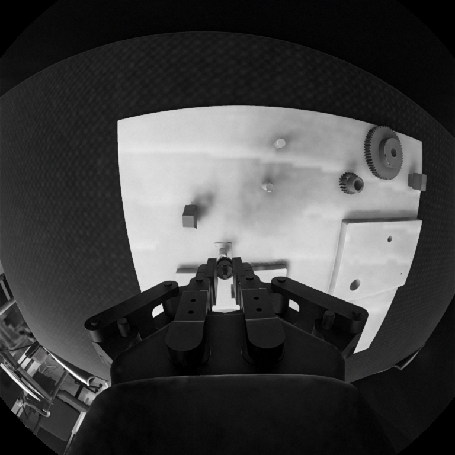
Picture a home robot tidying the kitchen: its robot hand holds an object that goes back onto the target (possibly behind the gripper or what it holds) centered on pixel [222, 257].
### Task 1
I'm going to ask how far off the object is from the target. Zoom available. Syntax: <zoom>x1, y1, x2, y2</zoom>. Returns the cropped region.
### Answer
<zoom>180, 210, 280, 310</zoom>
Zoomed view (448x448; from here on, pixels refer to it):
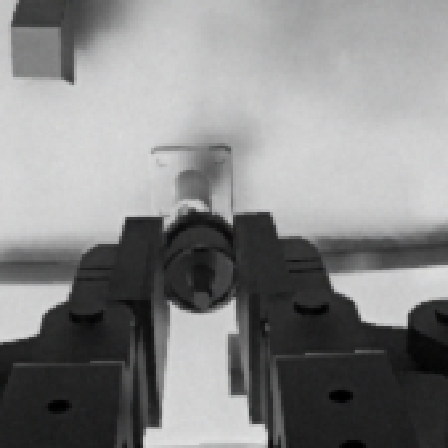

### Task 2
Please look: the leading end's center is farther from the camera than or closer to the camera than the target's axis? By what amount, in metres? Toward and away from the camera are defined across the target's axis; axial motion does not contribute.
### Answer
Closer, 0.0019 m
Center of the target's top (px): [191, 215]
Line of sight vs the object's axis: 24°
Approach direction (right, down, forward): [-0.02, -0.30, 0.96]
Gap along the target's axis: 0.0170 m
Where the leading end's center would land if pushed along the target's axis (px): [199, 207]
